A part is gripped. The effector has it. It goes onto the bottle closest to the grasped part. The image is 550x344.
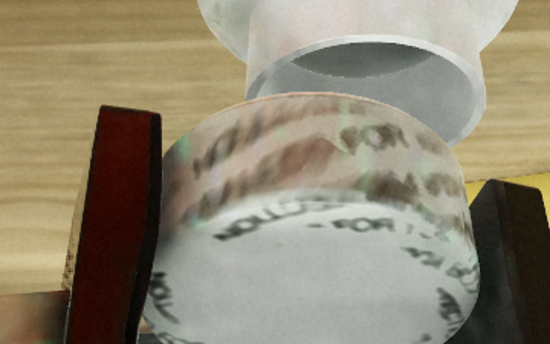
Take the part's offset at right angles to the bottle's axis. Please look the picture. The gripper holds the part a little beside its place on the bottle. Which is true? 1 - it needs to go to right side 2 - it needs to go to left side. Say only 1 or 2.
1
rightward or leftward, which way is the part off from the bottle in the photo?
leftward
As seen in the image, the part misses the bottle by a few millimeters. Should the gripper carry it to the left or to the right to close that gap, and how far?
To the right, 7.5 mm
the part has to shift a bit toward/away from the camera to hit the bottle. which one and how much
toward, 2.1 mm
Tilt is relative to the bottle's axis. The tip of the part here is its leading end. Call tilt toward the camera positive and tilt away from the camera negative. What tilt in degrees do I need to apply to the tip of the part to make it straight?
+9°
